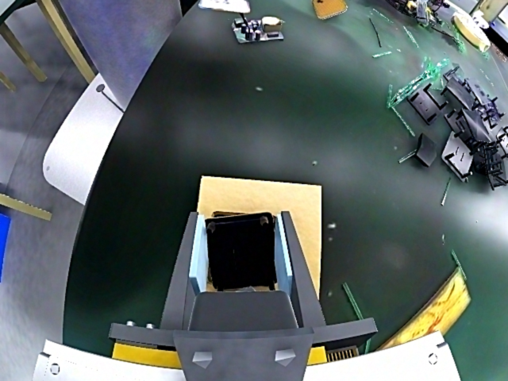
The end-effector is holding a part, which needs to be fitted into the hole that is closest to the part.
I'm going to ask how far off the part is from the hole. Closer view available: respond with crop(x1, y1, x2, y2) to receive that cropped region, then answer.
crop(190, 200, 330, 340)
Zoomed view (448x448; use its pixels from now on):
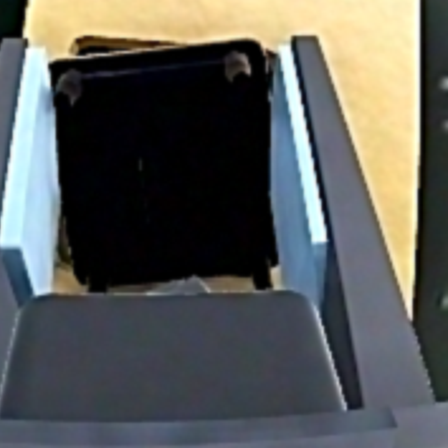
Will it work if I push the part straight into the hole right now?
Not yet. Swing the part's upper end 21° toward the top of the picture, pivoting on its leading end. Roll it 11° clockwise, as seen from its upper end. Shift the part 2 mm toward the top of the picture. Then guide it straight in.
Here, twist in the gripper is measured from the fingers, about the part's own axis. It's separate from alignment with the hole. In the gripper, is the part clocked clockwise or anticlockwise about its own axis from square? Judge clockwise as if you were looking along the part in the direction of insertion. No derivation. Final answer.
anticlockwise
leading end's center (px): [165, 166]
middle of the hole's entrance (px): [167, 159]
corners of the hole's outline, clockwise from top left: [70, 32], [281, 49], [268, 285], [48, 269]
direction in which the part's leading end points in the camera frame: [-0.04, -0.07, 1.00]
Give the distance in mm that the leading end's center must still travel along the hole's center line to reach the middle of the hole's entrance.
Can't tell exactly when looking along the axis: probably 0 to 15 mm. A look from the side would settle it.
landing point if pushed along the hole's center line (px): [165, 168]
